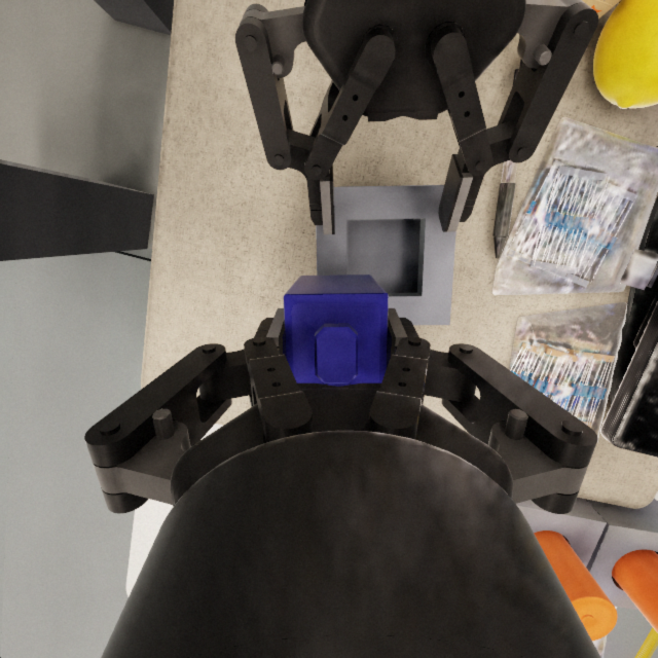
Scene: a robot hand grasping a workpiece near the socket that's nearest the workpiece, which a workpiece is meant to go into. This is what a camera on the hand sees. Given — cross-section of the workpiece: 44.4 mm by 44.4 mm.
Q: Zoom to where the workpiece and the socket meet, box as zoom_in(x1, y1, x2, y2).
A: zoom_in(200, 170, 530, 500)
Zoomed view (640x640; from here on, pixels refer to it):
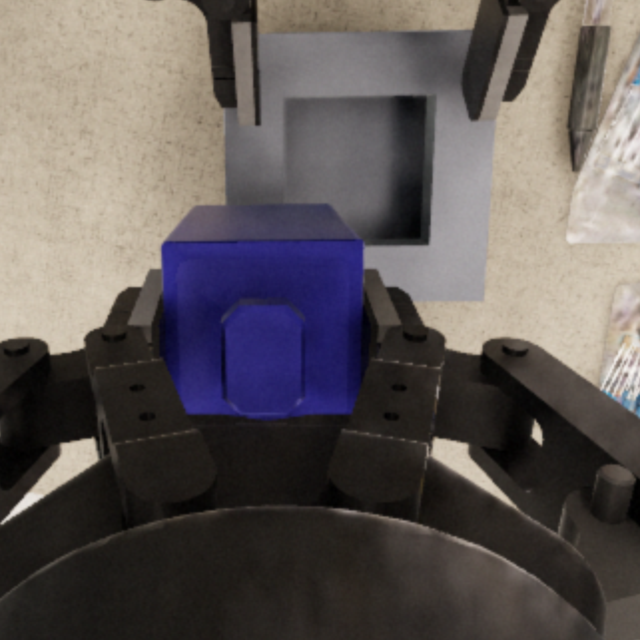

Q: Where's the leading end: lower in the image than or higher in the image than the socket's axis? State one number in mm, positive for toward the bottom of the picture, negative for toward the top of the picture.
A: 31

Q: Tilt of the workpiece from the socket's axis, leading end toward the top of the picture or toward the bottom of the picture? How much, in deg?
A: 0.4° down

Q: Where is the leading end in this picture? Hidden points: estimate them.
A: [262, 272]

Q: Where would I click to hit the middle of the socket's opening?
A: [358, 172]

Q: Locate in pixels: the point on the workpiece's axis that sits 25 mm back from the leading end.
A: [262, 288]

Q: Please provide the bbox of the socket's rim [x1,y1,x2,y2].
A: [283, 93, 437, 247]

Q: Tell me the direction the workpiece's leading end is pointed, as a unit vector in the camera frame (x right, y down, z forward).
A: [0.01, -0.24, 0.97]

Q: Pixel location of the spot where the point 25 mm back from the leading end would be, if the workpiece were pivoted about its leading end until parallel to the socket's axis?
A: [261, 289]

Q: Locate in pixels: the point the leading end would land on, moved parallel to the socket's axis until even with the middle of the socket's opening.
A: [262, 265]
